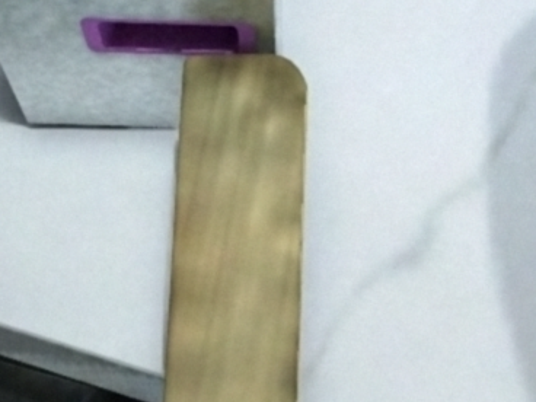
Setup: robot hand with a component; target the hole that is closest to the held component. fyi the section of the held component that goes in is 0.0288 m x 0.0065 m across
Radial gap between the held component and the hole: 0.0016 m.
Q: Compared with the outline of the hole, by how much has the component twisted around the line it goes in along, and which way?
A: Clockwise, 4.5°.
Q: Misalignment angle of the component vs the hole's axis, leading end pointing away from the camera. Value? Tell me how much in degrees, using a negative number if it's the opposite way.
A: -3.8
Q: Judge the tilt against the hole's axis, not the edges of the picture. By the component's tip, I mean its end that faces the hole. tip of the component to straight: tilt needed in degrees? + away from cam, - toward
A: +3.8°
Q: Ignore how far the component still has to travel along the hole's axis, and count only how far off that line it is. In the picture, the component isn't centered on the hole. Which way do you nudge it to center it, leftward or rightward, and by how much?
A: Leftward, 18.6 mm
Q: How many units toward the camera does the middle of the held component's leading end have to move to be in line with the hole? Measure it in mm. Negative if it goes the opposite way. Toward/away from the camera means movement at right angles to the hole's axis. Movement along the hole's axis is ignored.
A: 1.5
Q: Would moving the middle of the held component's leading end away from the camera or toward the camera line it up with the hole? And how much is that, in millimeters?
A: toward, 1.5 mm
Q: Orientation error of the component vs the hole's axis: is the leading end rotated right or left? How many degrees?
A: left, 1.1 degrees
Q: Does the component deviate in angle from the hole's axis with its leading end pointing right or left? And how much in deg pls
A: left, 1.1 degrees
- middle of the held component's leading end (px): [248, 58]
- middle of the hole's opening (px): [169, 37]
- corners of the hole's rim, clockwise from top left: [96, 21], [237, 26], [239, 53], [104, 49]
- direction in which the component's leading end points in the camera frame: [0.01, -0.87, 0.49]
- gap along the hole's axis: 1.8 mm
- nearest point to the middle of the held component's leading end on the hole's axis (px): [168, 43]
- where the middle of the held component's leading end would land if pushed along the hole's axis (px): [248, 52]
